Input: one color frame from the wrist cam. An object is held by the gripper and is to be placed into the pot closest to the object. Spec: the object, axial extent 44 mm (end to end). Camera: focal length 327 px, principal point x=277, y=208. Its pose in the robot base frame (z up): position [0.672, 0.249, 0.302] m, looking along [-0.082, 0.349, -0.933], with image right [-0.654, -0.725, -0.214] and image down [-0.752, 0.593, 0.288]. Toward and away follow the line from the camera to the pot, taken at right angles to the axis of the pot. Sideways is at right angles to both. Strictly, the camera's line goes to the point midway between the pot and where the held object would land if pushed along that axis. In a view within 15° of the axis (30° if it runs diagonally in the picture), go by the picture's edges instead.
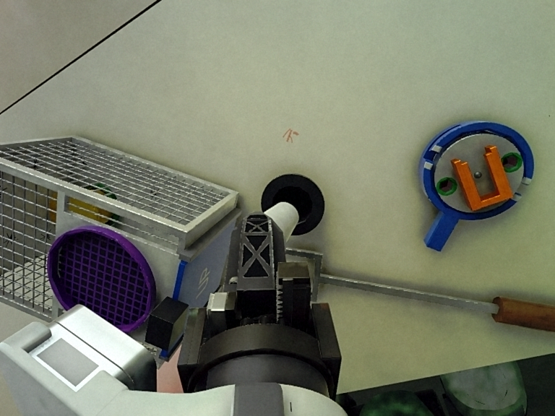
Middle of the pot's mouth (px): x=292, y=205
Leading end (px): x=286, y=214
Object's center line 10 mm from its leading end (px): x=280, y=221
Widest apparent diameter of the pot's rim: 39 px
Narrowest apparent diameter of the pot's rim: 37 px
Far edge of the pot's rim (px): x=282, y=221
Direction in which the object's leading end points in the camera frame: [0.47, -0.47, 0.75]
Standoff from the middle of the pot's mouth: 15.4 mm
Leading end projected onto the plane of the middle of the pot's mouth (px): x=290, y=208
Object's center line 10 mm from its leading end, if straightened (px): x=283, y=218

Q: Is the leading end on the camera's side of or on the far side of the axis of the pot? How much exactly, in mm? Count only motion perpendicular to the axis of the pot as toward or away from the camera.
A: Far side, 2.5 mm

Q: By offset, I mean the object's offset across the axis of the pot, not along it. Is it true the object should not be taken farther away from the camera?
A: Yes

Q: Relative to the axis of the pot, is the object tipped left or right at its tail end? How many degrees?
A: Left, 8°

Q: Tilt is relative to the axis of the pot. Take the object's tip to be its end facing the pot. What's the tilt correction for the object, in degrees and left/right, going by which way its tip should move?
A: 8° left

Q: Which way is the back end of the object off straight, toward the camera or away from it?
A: Away from the camera, by 20°.

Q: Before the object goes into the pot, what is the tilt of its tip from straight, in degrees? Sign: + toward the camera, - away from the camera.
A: +20°

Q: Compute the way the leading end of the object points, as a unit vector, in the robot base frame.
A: [-0.02, -0.36, -0.93]

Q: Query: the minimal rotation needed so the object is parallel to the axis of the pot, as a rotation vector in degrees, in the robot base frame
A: [21, -1, 0]

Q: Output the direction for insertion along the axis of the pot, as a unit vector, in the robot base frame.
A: [0.00, 0.00, -1.00]
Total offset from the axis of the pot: 2.5 mm
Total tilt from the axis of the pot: 21°
